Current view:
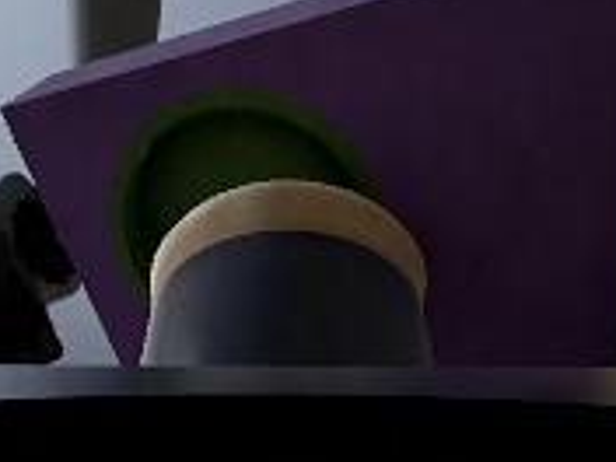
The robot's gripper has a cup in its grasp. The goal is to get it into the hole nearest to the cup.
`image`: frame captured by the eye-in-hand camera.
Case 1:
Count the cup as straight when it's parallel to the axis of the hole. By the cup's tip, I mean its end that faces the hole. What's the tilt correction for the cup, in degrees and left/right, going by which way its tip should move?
14° right
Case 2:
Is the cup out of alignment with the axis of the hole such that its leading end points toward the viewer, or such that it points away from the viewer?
toward
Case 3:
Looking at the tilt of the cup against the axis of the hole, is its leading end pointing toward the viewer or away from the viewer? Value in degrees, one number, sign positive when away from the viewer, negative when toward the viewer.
-11
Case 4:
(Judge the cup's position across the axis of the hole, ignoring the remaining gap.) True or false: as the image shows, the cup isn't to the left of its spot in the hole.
True
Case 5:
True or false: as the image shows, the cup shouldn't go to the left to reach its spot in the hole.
False
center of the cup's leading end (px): (285, 290)
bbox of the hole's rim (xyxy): [123, 107, 369, 349]
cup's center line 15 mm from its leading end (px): (284, 328)
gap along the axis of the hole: 16.8 mm
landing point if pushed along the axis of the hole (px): (294, 262)
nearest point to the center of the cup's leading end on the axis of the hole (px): (228, 271)
